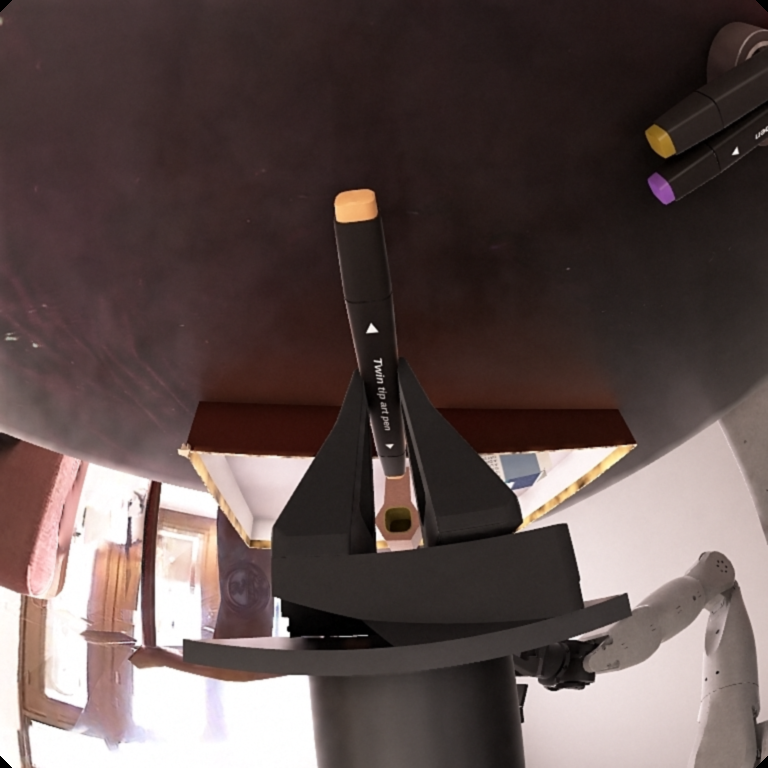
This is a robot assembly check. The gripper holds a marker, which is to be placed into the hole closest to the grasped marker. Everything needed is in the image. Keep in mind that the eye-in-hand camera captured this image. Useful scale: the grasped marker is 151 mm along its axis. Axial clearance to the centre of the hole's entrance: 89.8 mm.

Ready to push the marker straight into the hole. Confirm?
Not yet. Swing the marker's rear end 3 degrees left and 3 degrees toward the camera, pivoting on its leading end. Move the marker 7 mm left. Then slide it straight in.
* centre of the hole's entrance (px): (398, 519)
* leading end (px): (394, 471)
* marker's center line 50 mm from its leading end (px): (387, 421)
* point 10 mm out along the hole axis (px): (396, 516)
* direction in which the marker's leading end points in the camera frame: [0.09, 0.64, 0.76]
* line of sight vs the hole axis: 16 degrees
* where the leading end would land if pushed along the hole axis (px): (406, 515)
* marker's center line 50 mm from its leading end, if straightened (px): (383, 426)
